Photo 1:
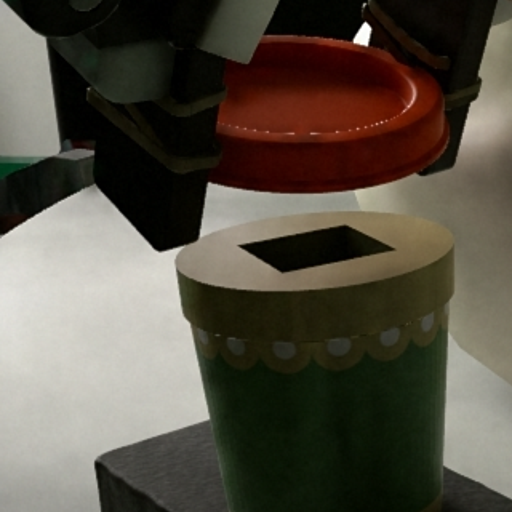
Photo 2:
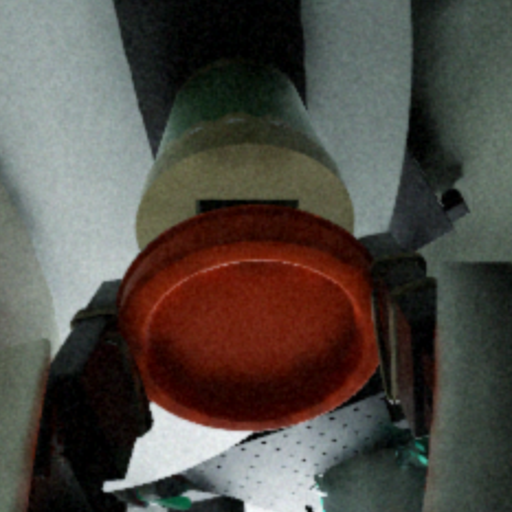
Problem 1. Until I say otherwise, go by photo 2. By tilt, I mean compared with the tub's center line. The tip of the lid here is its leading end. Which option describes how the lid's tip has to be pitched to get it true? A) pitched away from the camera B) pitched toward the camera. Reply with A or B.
B
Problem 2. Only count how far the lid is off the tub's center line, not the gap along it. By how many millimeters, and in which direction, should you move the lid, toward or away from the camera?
4.2 mm toward the camera
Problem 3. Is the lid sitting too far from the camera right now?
Yes
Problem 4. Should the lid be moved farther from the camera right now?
No
